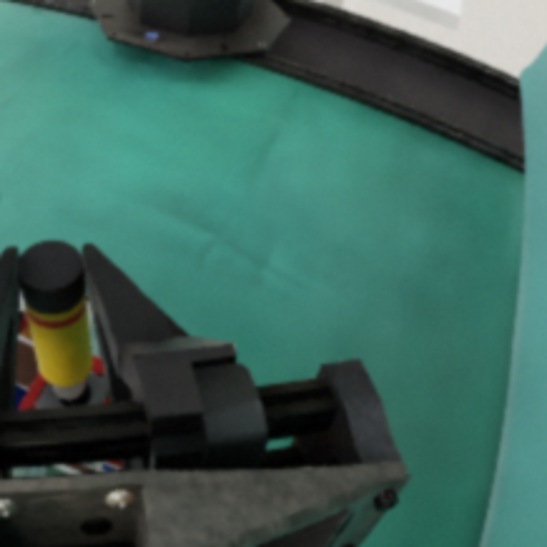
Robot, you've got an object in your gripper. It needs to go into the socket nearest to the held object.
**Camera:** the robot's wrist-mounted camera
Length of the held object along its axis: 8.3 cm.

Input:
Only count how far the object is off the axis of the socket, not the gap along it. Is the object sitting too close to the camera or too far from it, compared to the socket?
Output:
Too far
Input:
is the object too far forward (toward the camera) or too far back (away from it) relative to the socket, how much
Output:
too far back, 2 mm
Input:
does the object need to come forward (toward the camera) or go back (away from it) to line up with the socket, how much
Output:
forward, 2 mm
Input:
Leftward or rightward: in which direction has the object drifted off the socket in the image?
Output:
Leftward
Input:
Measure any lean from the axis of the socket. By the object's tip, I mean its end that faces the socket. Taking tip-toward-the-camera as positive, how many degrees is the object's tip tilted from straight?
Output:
3 degrees
